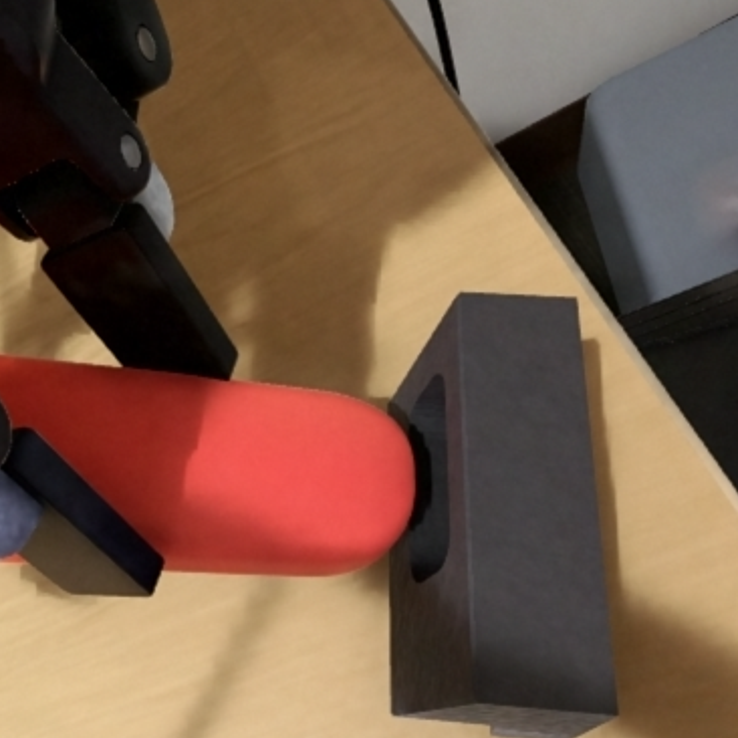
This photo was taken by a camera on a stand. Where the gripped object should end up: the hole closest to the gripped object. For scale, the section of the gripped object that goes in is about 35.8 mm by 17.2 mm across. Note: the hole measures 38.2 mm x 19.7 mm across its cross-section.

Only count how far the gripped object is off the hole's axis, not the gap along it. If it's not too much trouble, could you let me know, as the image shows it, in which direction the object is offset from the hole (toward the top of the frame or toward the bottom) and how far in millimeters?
Toward the bottom of the frame, 2.5 mm
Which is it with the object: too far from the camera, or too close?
Too far from the camera, 4.7 mm.
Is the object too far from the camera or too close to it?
Too far from the camera, by 4.7 mm.
